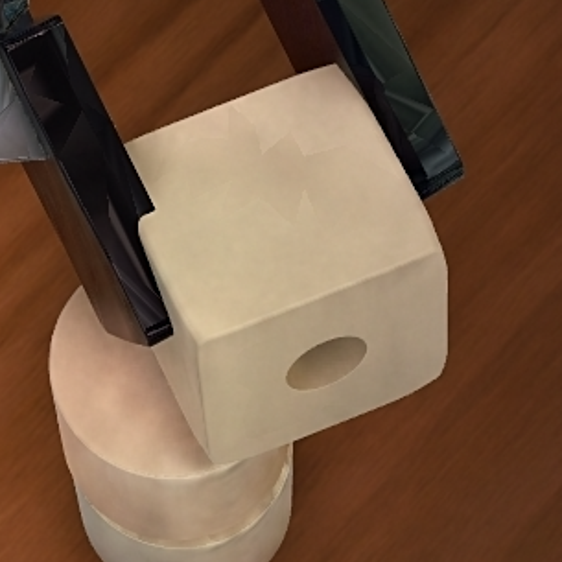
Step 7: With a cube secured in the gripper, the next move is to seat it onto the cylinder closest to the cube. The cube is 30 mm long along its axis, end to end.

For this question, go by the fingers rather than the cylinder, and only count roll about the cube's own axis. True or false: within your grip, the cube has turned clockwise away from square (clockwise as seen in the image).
True

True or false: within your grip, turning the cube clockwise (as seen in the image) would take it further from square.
True

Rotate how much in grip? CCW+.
+8°

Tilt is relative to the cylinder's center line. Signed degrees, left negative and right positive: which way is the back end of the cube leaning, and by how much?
-4°

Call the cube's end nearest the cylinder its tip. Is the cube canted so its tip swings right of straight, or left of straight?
Right

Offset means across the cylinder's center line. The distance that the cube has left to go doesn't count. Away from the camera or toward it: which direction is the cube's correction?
Toward the camera.

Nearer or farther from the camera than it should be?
farther

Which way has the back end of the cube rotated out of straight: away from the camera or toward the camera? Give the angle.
Away from the camera, 13°

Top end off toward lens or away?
away

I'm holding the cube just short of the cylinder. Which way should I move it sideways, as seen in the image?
Left.
